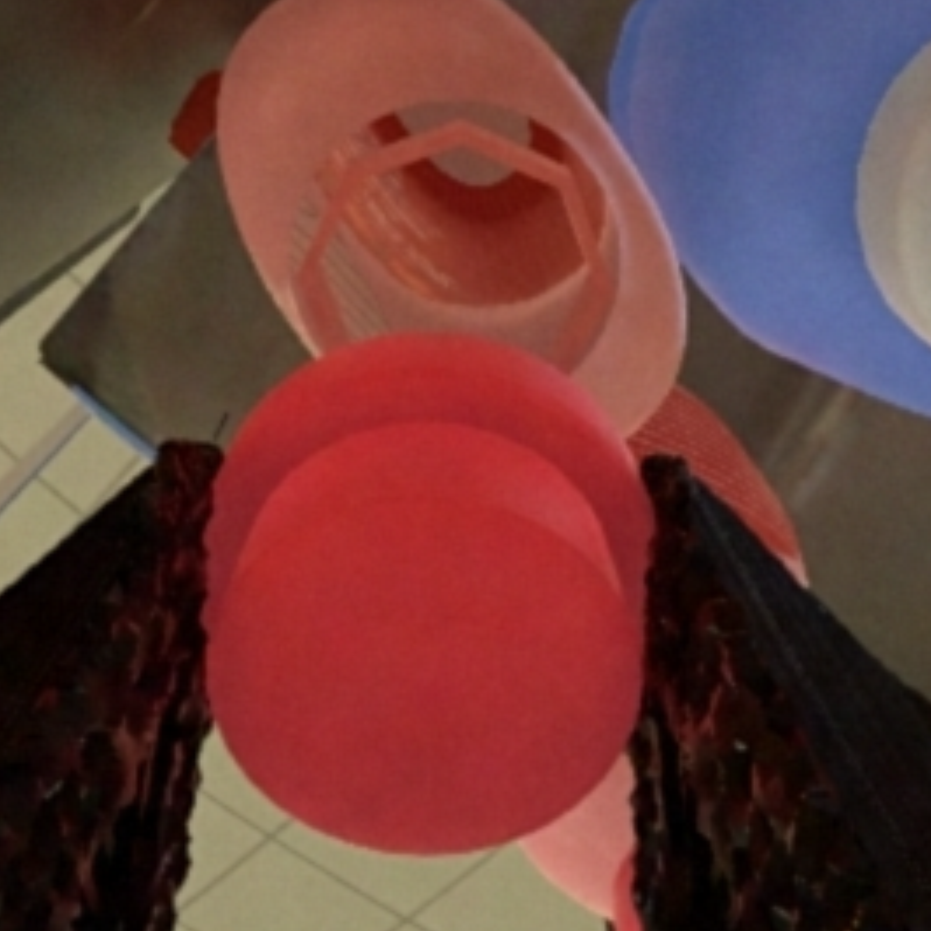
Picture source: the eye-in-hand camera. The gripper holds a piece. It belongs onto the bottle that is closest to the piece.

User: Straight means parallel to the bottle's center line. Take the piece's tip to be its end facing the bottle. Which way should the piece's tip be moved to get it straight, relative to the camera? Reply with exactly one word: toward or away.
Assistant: toward
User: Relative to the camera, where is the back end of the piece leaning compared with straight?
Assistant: Toward the camera
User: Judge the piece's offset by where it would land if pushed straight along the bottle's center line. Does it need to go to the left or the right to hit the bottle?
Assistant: right
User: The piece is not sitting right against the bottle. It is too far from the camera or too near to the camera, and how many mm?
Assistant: Too far from the camera, by 16.7 mm.
